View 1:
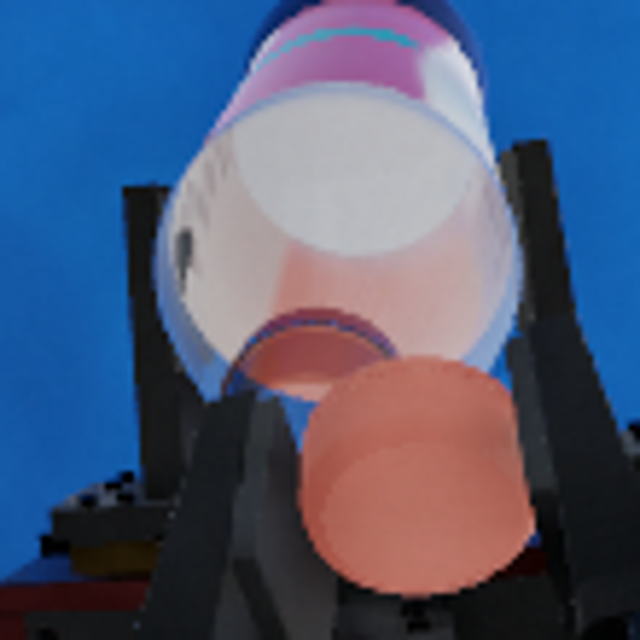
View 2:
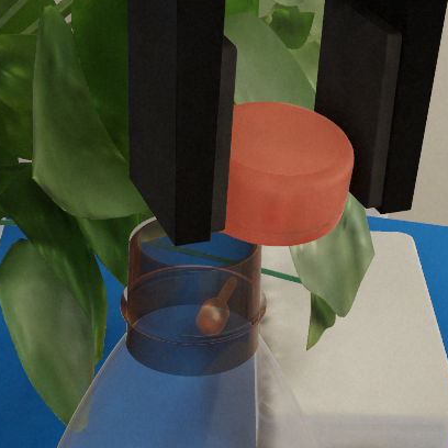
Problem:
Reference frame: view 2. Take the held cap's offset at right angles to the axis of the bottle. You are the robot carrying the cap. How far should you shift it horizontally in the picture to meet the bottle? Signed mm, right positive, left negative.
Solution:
-13.6 mm
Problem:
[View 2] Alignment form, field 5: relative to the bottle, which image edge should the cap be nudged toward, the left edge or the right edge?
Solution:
Left edge
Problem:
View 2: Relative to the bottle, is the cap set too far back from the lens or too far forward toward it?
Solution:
Too far back from the lens, 7.0 mm.
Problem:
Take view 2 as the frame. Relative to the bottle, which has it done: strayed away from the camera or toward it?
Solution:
away
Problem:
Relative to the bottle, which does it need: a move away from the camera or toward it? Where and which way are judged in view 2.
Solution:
toward
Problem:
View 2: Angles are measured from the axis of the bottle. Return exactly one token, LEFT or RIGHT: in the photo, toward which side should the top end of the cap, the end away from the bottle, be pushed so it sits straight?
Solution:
LEFT
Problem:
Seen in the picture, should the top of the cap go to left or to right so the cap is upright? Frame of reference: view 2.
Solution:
left
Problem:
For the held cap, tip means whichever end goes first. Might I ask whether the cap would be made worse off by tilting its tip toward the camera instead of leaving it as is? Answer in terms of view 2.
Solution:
No
